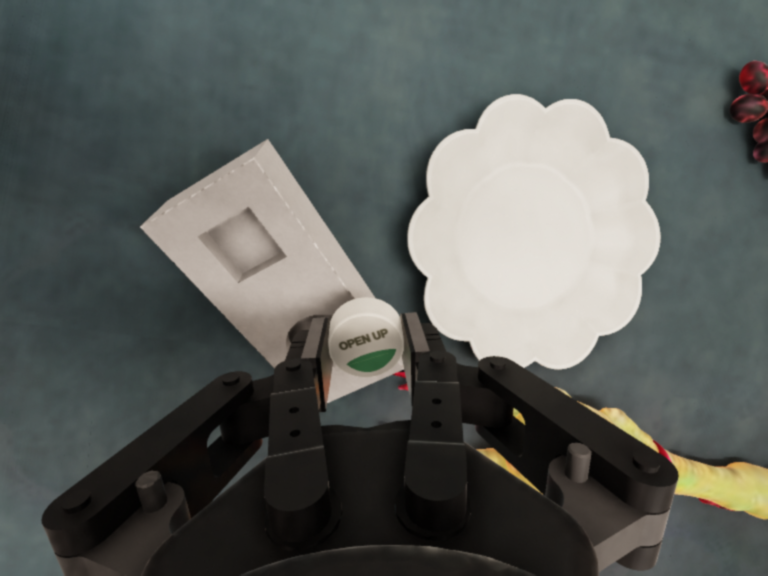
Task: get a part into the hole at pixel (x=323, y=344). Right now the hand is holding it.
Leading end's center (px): [365, 329]
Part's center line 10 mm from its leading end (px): [366, 342]
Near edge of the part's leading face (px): [367, 297]
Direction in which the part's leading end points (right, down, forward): [-0.05, -0.43, 0.90]
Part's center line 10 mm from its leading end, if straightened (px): [366, 344]
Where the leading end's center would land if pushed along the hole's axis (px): [364, 306]
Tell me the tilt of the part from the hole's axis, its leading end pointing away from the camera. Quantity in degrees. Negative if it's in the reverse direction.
6.7
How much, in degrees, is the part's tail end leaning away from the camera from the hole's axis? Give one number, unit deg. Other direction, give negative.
-6.7
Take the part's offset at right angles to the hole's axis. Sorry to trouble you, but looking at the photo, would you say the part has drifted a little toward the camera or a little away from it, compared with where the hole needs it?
toward
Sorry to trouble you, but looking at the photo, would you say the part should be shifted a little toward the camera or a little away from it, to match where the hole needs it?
away
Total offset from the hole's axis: 31 mm
